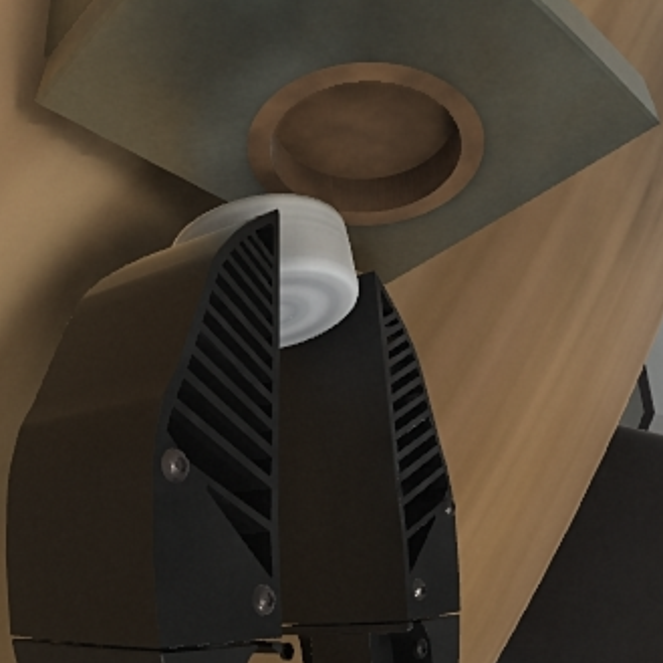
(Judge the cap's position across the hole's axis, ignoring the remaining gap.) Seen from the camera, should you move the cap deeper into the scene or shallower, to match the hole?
Shallower
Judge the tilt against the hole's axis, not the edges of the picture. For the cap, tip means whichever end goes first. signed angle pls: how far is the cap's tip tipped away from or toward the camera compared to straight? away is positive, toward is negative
-4°
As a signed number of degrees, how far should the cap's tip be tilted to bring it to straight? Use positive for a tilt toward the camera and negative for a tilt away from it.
-4°
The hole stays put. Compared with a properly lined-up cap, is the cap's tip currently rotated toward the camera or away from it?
The tip is rotated 4° toward the camera.
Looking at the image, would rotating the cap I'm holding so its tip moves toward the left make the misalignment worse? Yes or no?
Yes
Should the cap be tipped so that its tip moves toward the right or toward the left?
Its tip should move toward the right.
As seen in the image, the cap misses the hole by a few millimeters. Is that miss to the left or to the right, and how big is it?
To the left, 18.3 mm
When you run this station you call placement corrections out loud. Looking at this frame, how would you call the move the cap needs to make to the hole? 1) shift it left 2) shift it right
2
